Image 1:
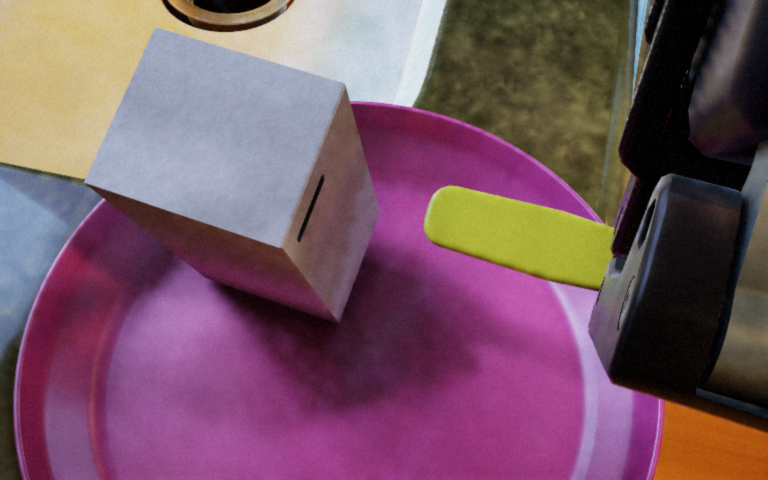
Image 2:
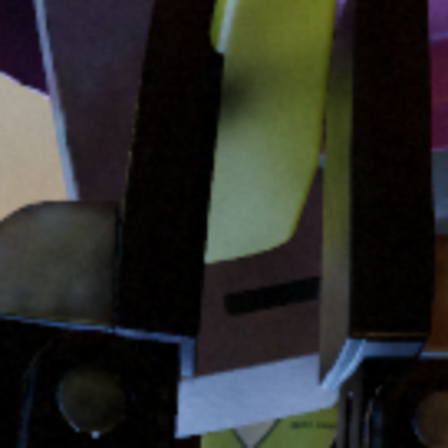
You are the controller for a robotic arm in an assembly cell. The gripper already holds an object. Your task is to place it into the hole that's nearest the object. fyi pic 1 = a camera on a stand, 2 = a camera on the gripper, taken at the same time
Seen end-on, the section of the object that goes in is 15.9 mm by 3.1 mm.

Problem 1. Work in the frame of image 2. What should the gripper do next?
Move the object 7.2 mm right and 3.5 mm to the far side. Then guide it straight in.
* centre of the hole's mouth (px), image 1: [311, 208]
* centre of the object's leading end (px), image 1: [427, 210]
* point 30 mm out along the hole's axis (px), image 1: [436, 248]
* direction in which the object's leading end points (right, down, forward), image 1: [-0.95, -0.28, 0.16]
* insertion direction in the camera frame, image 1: [-0.94, -0.31, 0.16]
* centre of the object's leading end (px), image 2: [238, 248]
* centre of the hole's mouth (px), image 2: [277, 295]
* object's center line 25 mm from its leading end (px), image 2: [250, 181]
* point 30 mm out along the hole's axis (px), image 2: [300, 228]
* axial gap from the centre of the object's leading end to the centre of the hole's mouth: 25.2 mm
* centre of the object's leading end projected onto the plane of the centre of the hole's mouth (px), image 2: [225, 302]
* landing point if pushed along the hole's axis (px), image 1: [323, 177]

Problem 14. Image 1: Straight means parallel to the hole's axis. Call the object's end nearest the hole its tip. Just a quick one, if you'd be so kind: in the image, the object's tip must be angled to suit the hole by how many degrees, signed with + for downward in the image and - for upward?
-2°

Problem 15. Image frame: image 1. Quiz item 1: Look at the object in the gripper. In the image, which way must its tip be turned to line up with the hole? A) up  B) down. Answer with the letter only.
A

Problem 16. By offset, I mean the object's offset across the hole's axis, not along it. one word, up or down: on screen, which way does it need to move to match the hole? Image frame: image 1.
down

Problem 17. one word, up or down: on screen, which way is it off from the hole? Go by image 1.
up

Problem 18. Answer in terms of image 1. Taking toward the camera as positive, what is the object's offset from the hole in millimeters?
-2.5 mm

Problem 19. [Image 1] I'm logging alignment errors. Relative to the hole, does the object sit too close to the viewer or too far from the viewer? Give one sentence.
It sits too far from the viewer.
